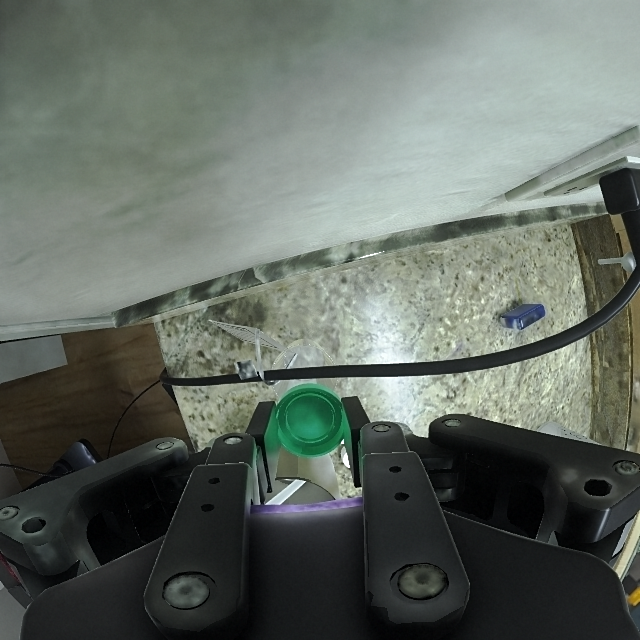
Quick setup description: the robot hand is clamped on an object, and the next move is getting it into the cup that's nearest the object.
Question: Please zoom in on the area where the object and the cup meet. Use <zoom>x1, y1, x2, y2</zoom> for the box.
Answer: <zoom>190, 280, 400, 490</zoom>
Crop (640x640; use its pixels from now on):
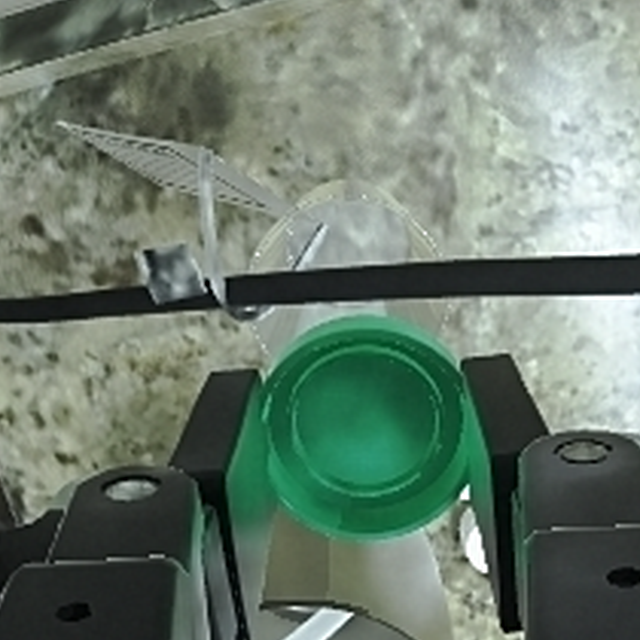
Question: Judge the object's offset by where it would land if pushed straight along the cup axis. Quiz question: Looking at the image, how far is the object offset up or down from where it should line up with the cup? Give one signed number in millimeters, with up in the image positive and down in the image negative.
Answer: +9 mm
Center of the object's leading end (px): (365, 416)
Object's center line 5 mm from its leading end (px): (365, 428)
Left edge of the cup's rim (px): (249, 298)
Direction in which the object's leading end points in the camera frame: [-0.03, -0.02, 1.00]
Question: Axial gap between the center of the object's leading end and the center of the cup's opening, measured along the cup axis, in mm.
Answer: Unclear from nearly end-on: probably 101 to 126 mm. A look from the side would settle it.
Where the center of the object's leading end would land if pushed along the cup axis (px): (358, 261)
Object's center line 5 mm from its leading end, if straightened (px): (366, 429)
